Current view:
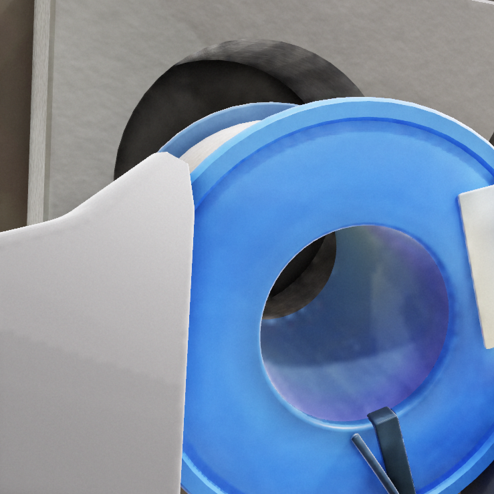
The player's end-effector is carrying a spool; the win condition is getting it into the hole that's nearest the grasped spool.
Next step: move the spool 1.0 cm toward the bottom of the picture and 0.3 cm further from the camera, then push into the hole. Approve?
No. That move goes the wrong way. Swing the spool's rear end 7° toward the top of the picture and 6° further from the camera, pivoting on its leading end. Shift the spool 1.0 cm toward the top of the picture and 0.3 cm further from the camera. Then guide it straight in.
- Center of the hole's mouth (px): [266, 188]
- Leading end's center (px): [270, 251]
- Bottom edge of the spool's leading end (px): [246, 393]
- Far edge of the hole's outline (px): [392, 207]
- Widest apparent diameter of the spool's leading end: 298 px
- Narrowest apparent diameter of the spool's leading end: 281 px
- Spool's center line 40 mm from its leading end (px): [358, 325]
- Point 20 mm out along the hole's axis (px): [314, 190]
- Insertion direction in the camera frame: [-0.45, -0.03, 0.89]
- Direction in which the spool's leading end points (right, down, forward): [-0.33, -0.15, 0.93]
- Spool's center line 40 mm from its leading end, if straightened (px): [402, 282]
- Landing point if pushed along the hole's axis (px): [244, 245]
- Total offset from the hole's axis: 1.1 cm
